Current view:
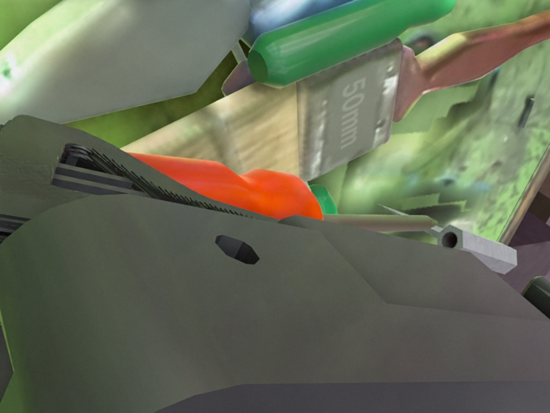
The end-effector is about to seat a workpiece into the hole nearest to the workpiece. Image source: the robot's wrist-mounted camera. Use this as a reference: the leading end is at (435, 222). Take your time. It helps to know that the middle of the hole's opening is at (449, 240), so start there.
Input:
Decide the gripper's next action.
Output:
Swing the workpiece's rear end 9 degrees up in the image and 12 degrees farther from the camera, pivoting on its leading end. Move the workpiece 4.8 mm down in the image and 1.5 mm closer to the camera. Then push it straight in.
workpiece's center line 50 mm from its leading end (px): (370, 223)
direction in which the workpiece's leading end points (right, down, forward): [0.64, 0.01, 0.77]
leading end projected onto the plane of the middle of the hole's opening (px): (450, 228)
